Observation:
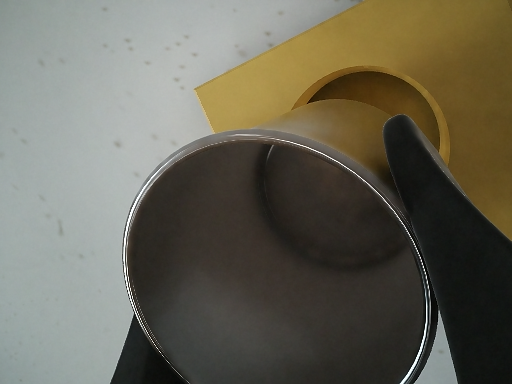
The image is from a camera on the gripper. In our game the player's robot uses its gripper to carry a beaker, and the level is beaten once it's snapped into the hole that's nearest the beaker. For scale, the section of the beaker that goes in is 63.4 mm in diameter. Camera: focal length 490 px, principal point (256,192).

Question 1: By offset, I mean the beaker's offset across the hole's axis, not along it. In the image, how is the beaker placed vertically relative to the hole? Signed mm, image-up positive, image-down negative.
-11.1 mm

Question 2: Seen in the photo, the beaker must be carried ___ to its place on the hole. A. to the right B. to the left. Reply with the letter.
A

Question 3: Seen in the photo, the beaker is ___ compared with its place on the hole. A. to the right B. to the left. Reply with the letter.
B

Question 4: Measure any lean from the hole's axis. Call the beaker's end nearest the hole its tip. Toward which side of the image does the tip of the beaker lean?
Right

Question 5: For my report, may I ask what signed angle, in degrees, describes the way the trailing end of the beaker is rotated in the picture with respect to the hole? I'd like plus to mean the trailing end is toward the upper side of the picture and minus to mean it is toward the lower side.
-8°
